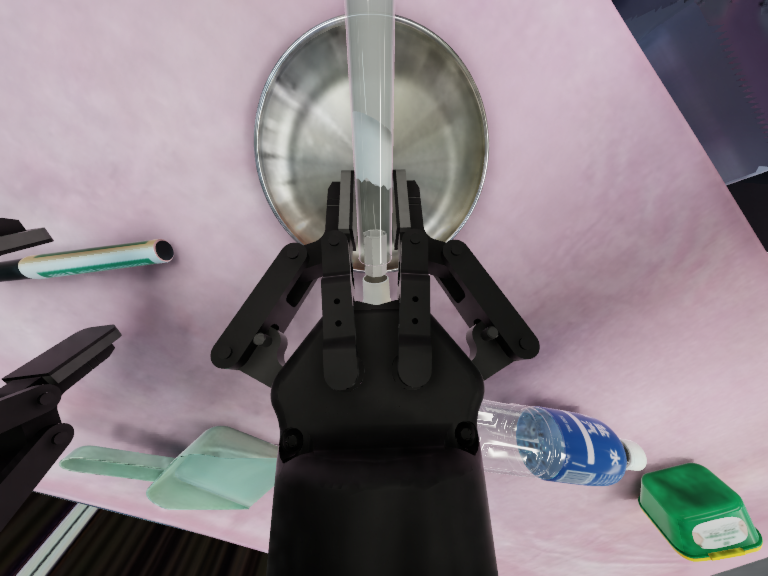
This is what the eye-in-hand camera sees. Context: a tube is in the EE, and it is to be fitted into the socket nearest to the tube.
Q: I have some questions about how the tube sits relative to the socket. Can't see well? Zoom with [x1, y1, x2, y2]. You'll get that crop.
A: [300, 180, 430, 310]
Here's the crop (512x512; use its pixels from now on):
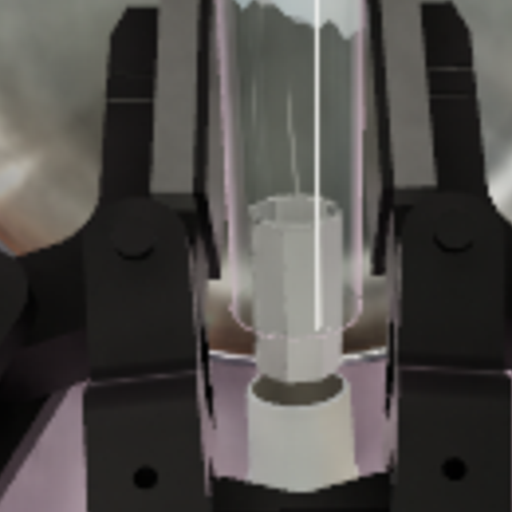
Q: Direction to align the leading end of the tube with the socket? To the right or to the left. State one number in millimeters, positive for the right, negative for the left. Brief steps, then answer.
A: Leading end at (297, 361), socket at (298, 386)
Gap along the axis ≈ 7.7 mm
Pushed straight in, it lands at (300, 403)
Its miss has a component of 1.1 px to the right
Scale that way ≈ 5.84 px/mm
Offset = 1.1 / 5.84 = 0.2 mm
Final answer: -0.2
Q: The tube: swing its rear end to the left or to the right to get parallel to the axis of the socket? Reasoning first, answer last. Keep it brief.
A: Leading end at (297, 361)
50 mm back along its center line: (291, 47)
If it were straight, that would be at (280, 41)
The difference has a component of 9.8 px to the right
At about 7.09 px/mm, that's 9.8 / 7.09 = 1.4 mm
Its rear end leans asin(1.4 / 50) = 2° that way, so its leading end points to the left
Final answer: left
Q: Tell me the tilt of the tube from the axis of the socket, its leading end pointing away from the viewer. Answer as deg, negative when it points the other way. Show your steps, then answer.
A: If it were straight, the tube would be seen about 66° from end-on
It's seen about 61° from end-on
Its rear end leans 66 - 61 = 5° toward the viewer, so its leading end points away from the viewer
Final answer: 5
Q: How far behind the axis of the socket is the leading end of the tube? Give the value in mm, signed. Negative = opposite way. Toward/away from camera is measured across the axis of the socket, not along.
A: -6.8
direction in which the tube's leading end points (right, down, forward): [0.00, 0.84, 0.54]
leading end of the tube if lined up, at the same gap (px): (295, 345)
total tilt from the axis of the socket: 6°
